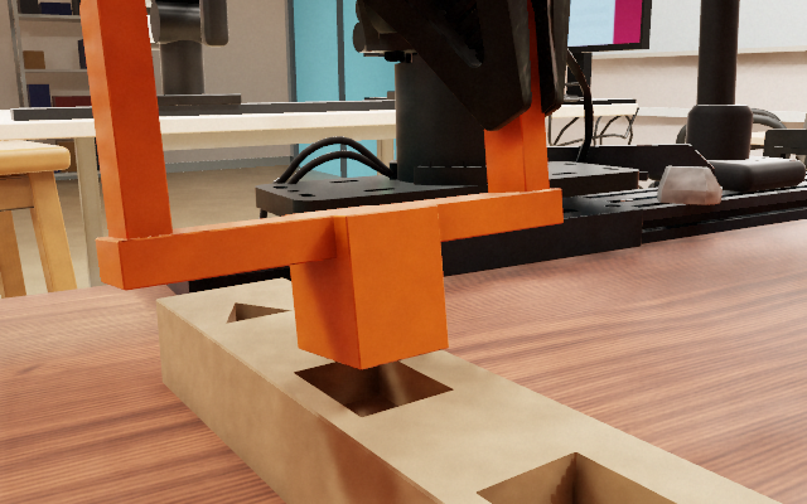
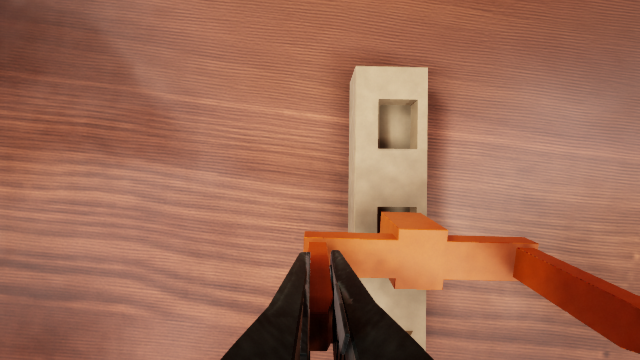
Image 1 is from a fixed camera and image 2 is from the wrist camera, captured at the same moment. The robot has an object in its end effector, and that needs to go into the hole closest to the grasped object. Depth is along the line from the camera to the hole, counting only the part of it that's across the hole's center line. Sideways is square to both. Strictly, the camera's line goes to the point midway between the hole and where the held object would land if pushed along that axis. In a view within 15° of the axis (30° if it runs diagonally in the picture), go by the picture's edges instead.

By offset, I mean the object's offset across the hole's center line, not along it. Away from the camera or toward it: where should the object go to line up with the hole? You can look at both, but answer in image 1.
Toward it
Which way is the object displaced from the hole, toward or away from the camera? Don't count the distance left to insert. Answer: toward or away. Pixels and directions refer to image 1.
away
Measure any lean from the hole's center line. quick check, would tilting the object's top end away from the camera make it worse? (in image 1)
yes
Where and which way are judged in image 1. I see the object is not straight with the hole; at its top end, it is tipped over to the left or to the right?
It is tipped to the left.
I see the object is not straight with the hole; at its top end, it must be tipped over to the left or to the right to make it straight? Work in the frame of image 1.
It must be tipped to the right.
